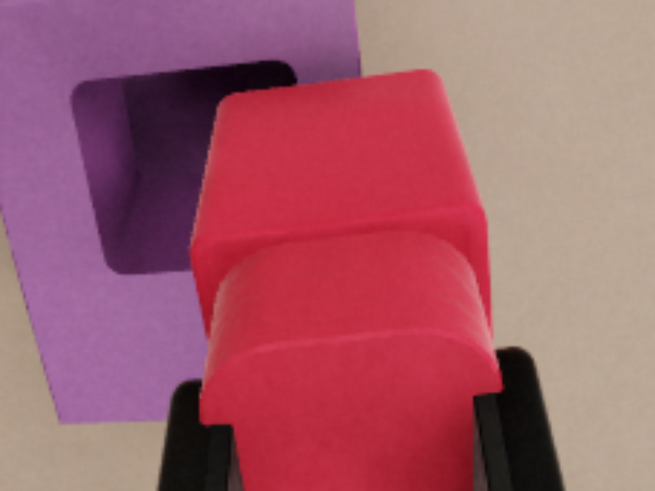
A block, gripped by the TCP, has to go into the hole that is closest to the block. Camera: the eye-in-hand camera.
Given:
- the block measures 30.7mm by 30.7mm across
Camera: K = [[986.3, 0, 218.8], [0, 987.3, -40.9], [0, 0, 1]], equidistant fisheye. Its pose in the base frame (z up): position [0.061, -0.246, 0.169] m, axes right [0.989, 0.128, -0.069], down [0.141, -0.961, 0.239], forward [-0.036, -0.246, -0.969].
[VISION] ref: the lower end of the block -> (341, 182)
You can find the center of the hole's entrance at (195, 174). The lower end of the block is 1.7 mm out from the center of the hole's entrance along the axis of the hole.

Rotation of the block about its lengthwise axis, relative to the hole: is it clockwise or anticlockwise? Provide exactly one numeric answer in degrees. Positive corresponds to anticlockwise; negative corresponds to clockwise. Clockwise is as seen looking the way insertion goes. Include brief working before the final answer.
Across its leading end, its midline runs from (231, 195) to (451, 167)
Matched to the hole, that would run from (231, 193) to (451, 169)
So it's rolled about 1° anticlockwise
Final answer: 1
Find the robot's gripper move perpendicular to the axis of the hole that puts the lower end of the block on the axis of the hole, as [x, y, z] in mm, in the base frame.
[-20.1, -2.7, 0.0]
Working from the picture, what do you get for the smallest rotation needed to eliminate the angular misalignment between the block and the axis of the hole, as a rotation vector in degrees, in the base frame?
[0, 1, 0]
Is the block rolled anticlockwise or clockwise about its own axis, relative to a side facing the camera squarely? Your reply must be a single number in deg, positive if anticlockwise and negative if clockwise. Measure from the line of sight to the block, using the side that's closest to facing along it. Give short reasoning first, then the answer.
Across its leading end, its midline runs from (231, 195) to (451, 167)
Square to the camera, that would run from (230, 189) to (451, 173)
So it's rolled about 3° anticlockwise
Final answer: 3
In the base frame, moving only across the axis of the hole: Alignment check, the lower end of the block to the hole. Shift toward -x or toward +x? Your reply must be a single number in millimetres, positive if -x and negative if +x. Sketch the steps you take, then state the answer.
Move to the right ≈ -20.2 mm, along [0.99, 0.10, 0.00]
Move further from the camera ≈ 0.7 mm, along [0.10, -0.99, 0.00]
x: -20.2 × 0.99 + 0.7 × 0.1 = -19.9 mm
Final answer: 19.9
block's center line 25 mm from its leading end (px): (347, 278)
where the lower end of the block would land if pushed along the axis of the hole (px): (340, 177)
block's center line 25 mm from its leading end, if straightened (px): (350, 279)
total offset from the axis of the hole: 20.3 mm
